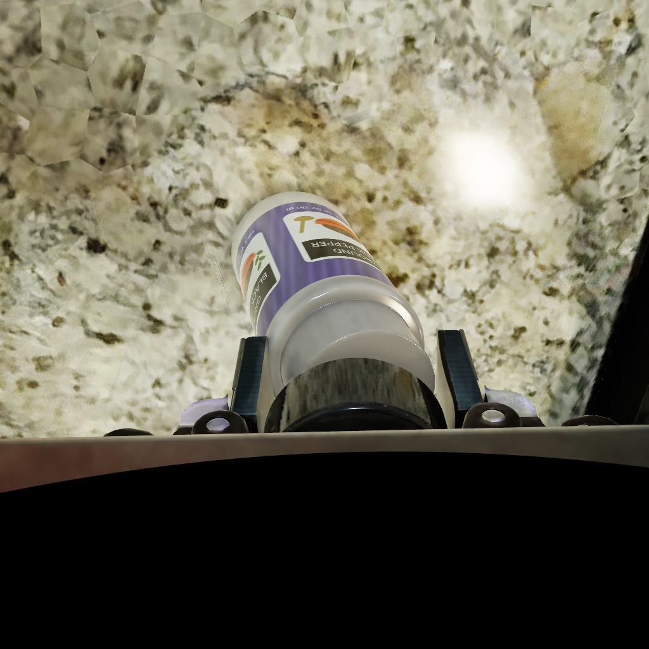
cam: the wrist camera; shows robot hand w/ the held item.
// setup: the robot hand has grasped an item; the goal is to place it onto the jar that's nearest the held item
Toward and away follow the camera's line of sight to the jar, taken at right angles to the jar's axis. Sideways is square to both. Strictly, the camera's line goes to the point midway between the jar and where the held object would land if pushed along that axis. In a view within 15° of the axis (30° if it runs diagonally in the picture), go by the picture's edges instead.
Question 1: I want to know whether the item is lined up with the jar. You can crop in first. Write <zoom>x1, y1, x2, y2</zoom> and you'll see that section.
<zoom>190, 260, 530, 600</zoom>
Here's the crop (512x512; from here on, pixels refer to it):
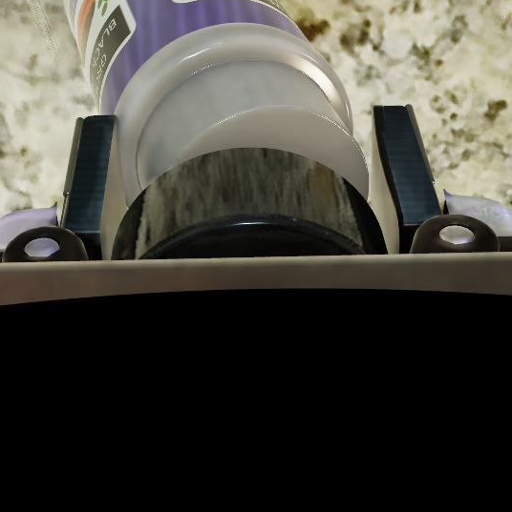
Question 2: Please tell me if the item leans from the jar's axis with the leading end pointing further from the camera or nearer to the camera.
Further
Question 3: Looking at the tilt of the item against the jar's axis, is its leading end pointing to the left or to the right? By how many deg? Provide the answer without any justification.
10.6° right
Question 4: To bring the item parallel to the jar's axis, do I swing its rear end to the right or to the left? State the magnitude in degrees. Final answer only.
10.6° right
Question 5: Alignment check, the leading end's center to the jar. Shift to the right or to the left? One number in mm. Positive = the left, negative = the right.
-7
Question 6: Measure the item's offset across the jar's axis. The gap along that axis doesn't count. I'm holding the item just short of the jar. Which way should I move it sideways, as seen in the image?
Right.
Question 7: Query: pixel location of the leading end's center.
[248, 269]
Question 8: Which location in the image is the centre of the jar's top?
[264, 204]
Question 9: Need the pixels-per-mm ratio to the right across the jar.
5.7
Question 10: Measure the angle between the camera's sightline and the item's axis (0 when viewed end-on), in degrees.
33.3
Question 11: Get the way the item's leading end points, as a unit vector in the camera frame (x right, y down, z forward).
[0.00, -0.41, 0.91]
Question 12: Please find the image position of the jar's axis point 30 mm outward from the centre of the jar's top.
[319, 312]
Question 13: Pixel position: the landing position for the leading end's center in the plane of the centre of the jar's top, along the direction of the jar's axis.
[227, 220]
